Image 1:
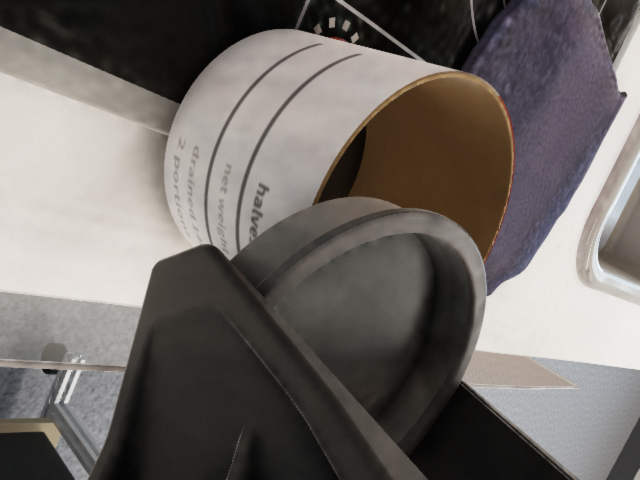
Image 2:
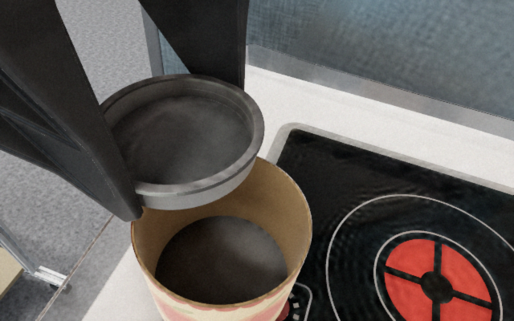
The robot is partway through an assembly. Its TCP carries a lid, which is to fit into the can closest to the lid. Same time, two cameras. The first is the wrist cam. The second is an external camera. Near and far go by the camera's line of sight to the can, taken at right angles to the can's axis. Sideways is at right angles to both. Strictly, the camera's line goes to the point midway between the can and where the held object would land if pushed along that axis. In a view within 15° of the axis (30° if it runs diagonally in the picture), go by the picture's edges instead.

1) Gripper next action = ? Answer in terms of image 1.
Swing the lid's rear end 4° toward the top of the picture, pivoting on its leading end. Shift the lid 31 mm toward the top of the picture and 15 mm to the far side. Then push it straight in.
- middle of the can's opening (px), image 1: (417, 227)
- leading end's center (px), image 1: (312, 347)
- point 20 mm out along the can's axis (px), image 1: (497, 267)
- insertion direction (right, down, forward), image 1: [-0.65, -0.39, 0.66]
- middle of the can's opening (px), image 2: (223, 217)
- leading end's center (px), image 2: (180, 147)
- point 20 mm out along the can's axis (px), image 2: (224, 185)
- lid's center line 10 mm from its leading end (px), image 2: (177, 128)
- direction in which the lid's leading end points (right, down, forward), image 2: [-0.04, 0.68, 0.73]
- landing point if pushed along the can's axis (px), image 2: (181, 154)
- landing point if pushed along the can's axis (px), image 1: (298, 336)
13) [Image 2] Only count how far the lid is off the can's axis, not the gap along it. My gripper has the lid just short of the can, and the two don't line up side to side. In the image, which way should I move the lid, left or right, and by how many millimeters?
Right, 15 mm
